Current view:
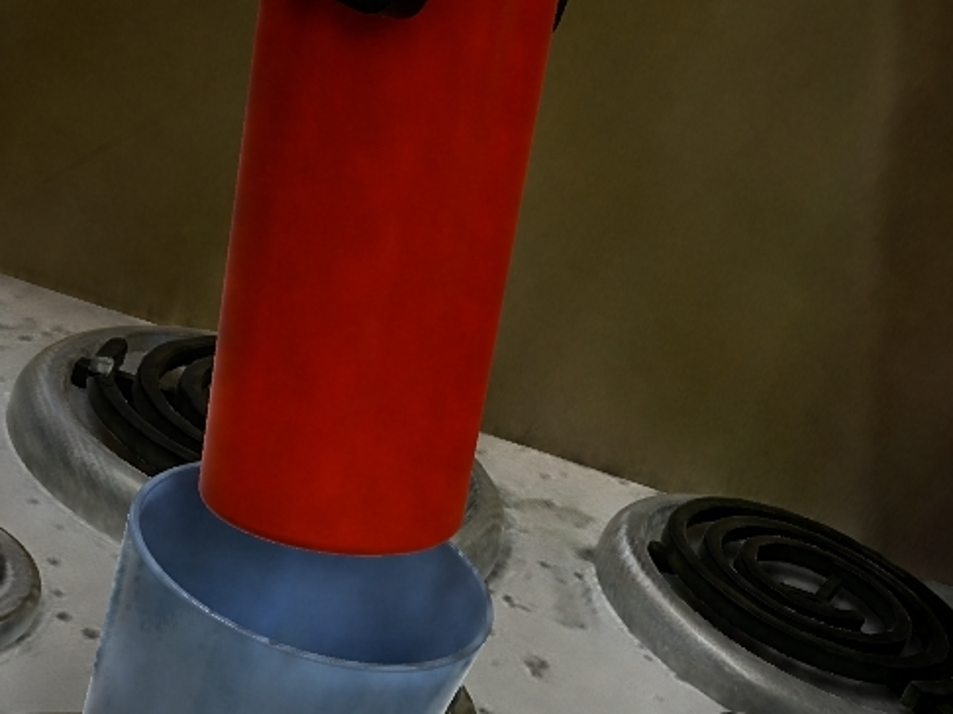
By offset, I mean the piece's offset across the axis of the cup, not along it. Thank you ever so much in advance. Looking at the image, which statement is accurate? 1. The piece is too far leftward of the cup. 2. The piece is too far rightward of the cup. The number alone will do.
1
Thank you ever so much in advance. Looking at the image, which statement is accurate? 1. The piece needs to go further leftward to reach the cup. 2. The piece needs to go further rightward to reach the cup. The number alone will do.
2
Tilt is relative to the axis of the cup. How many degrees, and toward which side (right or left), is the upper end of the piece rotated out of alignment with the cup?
11° to the left
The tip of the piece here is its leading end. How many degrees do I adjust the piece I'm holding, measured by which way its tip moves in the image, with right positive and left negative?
-11°
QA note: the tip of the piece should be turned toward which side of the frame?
Left
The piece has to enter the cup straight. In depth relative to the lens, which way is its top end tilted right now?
Away from the lens
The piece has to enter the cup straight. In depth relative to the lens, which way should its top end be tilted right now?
Toward the lens
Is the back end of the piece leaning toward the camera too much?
No
